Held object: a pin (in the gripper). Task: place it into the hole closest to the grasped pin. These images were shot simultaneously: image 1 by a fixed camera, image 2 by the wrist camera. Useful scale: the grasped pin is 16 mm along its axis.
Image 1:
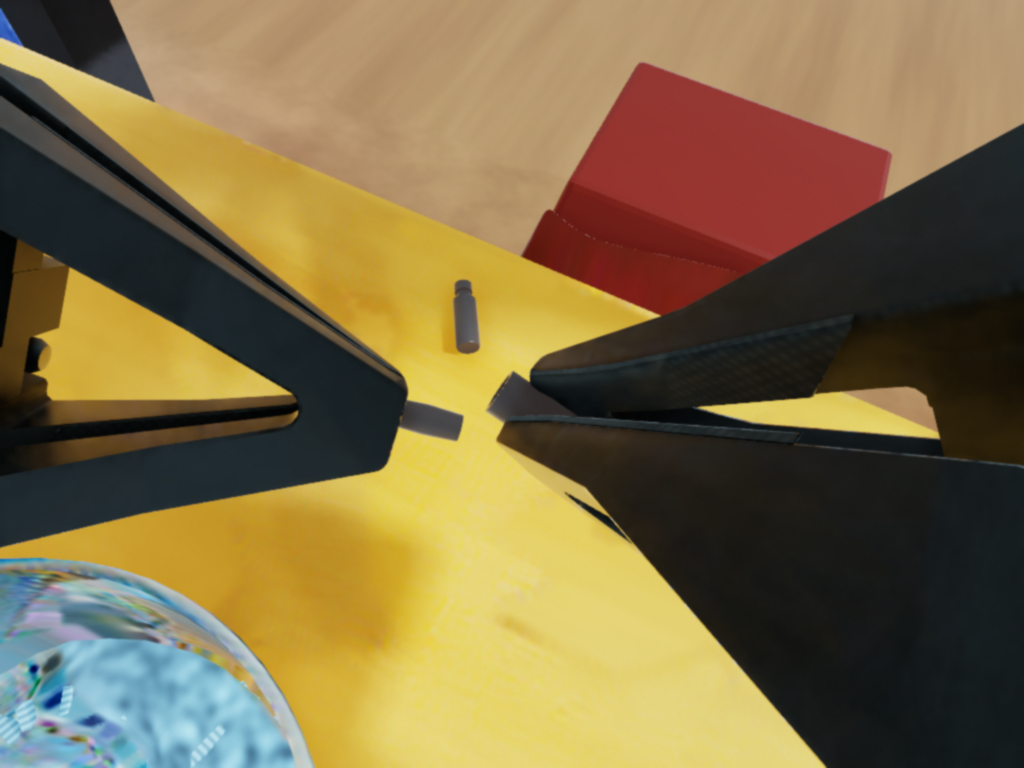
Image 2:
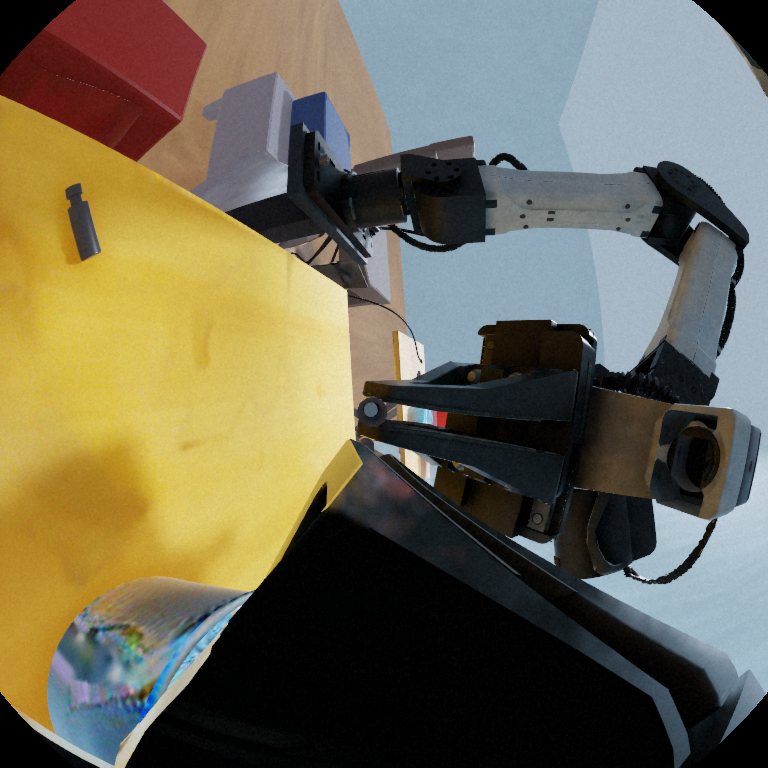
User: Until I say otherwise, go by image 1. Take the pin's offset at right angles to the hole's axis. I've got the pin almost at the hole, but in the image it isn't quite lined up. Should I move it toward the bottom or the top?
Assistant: top
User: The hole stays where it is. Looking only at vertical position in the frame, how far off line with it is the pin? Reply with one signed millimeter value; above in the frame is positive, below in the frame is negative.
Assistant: -8.9 mm
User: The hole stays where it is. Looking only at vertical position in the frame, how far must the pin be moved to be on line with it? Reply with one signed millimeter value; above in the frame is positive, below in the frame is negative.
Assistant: +8.9 mm
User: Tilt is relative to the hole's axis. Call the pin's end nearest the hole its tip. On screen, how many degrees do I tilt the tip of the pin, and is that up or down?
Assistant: 19°, down
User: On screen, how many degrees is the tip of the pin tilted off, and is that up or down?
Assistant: 19°, up
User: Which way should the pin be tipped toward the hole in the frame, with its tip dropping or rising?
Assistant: dropping
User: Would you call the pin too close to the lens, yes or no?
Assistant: Yes
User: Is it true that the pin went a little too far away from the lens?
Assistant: No
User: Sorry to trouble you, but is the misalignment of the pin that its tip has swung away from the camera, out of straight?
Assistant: Yes
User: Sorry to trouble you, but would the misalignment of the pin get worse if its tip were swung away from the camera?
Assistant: Yes
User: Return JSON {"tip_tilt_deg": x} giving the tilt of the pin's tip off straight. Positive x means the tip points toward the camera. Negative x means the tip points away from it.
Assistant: {"tip_tilt_deg": -5}
